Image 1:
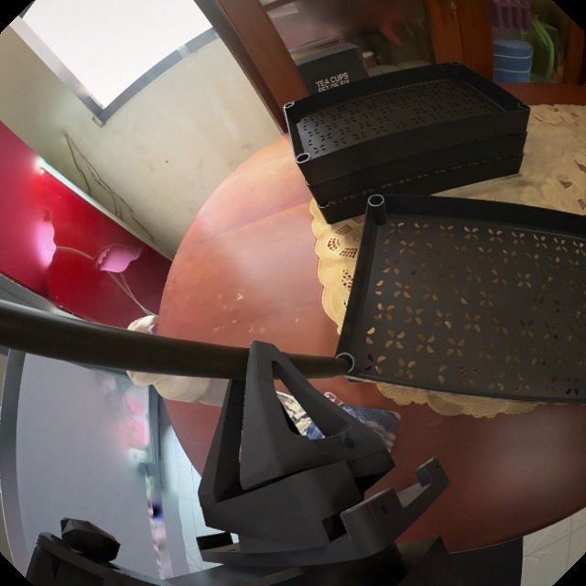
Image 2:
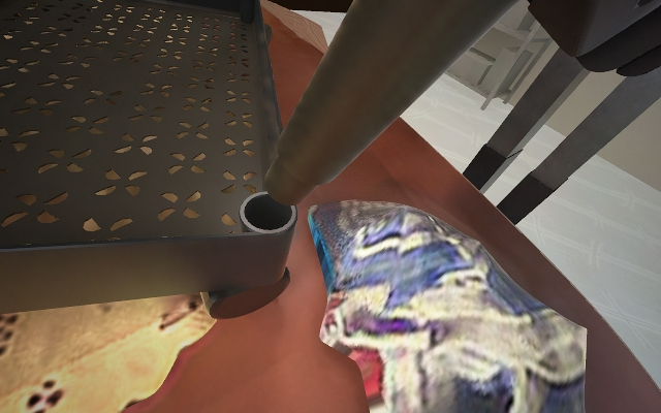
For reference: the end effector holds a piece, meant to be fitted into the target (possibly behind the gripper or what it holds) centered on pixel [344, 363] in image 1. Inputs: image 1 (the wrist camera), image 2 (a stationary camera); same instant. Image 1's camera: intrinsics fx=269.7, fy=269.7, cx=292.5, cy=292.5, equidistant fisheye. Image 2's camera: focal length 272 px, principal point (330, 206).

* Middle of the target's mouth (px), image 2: (268, 211)
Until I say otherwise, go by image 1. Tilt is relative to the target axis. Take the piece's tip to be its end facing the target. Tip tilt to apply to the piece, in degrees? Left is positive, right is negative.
+21°
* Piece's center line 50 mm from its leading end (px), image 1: (297, 366)
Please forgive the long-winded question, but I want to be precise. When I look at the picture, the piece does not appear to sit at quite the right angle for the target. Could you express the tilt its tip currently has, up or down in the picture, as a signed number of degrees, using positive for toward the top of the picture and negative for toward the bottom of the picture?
+7°
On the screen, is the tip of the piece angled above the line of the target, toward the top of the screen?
Yes
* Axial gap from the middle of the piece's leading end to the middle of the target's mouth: 9.6 mm
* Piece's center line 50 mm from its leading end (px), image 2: (397, 40)
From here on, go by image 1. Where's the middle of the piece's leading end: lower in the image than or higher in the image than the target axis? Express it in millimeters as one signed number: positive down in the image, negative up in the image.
5.2
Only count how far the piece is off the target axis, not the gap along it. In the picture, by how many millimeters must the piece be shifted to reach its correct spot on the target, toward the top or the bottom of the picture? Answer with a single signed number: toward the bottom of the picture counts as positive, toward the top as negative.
-5.2 mm
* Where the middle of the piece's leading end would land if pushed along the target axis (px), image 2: (283, 206)
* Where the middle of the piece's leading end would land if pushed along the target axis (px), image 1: (344, 369)
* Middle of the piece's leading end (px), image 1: (342, 367)
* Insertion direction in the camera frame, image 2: [-0.21, 0.66, 0.73]
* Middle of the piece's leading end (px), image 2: (286, 185)
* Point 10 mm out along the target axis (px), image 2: (270, 188)
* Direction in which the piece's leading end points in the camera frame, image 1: [0.69, 0.22, 0.69]
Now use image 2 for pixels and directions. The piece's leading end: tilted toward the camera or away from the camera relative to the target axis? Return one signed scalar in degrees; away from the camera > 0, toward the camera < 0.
17
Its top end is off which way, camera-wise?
Toward the camera.
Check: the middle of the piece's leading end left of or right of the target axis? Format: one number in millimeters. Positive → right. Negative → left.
4.6
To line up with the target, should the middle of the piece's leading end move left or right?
Left
